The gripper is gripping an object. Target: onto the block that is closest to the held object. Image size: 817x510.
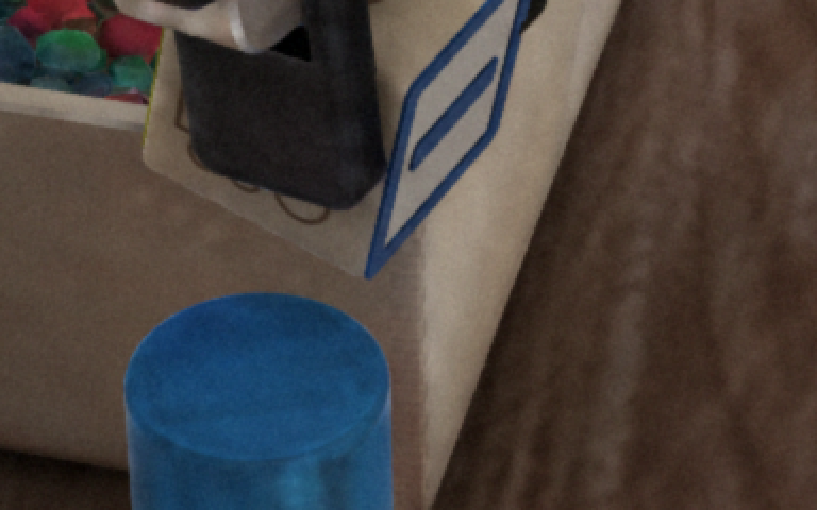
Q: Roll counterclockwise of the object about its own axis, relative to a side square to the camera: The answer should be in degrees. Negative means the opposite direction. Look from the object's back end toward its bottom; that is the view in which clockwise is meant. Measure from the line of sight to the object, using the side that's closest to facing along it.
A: -26
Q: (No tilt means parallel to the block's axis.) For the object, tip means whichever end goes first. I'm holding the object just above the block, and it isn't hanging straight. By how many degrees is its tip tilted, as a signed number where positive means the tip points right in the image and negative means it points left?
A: -7°
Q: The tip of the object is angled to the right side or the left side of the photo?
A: It is angled to the left side.
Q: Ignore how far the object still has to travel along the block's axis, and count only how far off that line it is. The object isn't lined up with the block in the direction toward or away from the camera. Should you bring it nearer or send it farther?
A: Nearer
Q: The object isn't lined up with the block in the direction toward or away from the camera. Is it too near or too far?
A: Too far
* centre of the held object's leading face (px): (317, 149)
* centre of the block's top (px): (256, 375)
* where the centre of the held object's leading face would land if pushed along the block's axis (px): (321, 251)
